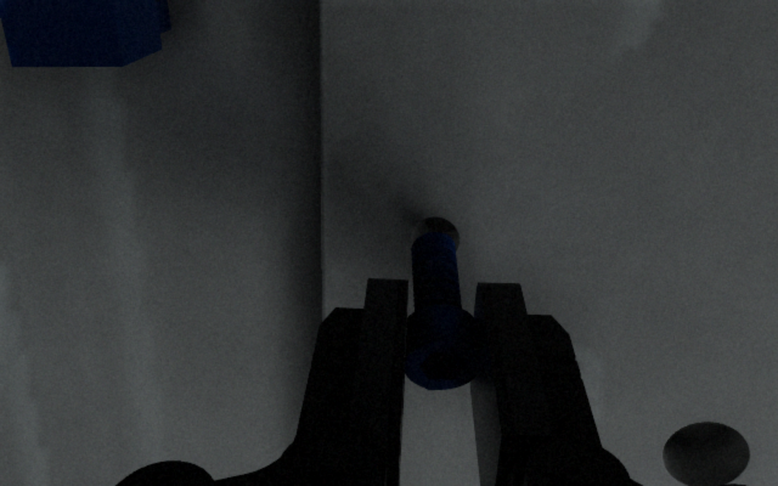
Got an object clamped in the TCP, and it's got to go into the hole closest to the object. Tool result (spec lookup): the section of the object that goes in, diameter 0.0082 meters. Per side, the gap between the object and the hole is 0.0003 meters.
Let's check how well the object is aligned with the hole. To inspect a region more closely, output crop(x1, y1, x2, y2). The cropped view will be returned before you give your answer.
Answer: crop(300, 170, 550, 420)
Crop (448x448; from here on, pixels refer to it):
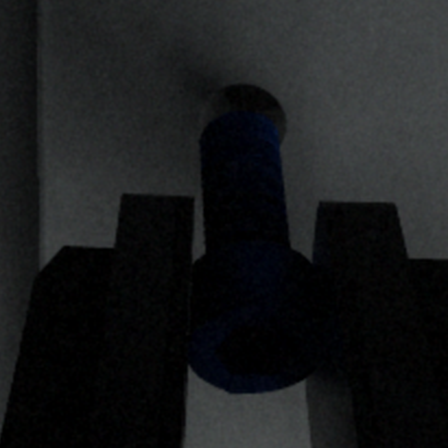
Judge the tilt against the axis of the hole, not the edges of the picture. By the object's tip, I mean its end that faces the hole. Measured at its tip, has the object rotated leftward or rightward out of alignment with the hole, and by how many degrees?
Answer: Leftward, 12.7°
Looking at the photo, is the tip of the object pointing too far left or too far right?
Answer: It's pointing too far left.
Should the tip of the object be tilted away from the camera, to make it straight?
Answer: Yes
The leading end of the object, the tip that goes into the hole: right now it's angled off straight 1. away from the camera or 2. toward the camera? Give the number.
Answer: 2
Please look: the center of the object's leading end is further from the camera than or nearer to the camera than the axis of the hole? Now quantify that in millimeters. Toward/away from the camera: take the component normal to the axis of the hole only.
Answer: 0.4 mm nearer
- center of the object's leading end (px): (238, 138)
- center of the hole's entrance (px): (243, 123)
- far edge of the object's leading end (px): (229, 166)
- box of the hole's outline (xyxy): [201, 85, 285, 161]
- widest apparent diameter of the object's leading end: 80 px
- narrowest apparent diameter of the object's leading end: 57 px
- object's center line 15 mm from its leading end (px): (247, 243)
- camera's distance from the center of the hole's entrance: 15.0 cm
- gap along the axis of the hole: 4.7 mm
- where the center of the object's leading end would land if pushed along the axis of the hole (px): (243, 120)
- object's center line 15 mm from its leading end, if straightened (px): (222, 203)
